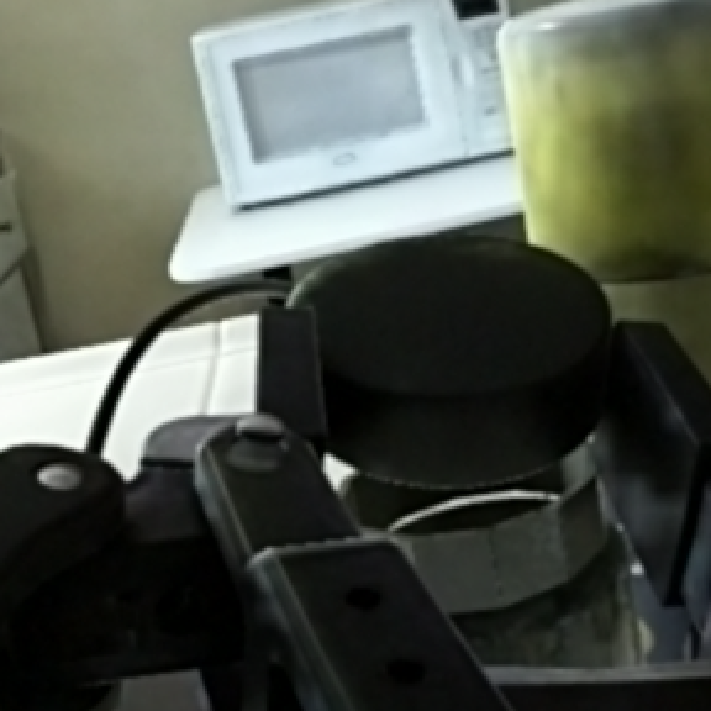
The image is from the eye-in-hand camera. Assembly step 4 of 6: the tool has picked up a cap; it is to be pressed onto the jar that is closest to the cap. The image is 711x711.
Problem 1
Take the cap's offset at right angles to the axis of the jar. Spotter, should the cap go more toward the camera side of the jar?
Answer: Yes

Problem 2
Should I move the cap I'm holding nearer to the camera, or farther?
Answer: I should move it nearer.

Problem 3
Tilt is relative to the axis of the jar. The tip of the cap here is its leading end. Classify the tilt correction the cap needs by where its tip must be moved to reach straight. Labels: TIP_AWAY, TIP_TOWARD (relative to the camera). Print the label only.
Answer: TIP_TOWARD

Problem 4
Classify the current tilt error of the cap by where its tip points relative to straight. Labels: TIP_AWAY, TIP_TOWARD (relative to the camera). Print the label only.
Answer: TIP_AWAY

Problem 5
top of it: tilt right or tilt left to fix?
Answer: left

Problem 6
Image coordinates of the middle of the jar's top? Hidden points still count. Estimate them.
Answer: (465, 477)

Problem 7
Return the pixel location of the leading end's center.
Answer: (448, 393)

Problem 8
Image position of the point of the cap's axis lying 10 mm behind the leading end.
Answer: (448, 332)

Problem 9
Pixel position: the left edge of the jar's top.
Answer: (330, 502)

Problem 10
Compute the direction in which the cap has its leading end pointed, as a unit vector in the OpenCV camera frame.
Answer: [0.08, 0.92, 0.39]

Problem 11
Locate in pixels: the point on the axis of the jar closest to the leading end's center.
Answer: (450, 398)

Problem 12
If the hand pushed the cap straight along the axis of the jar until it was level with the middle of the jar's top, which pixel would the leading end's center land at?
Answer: (463, 470)
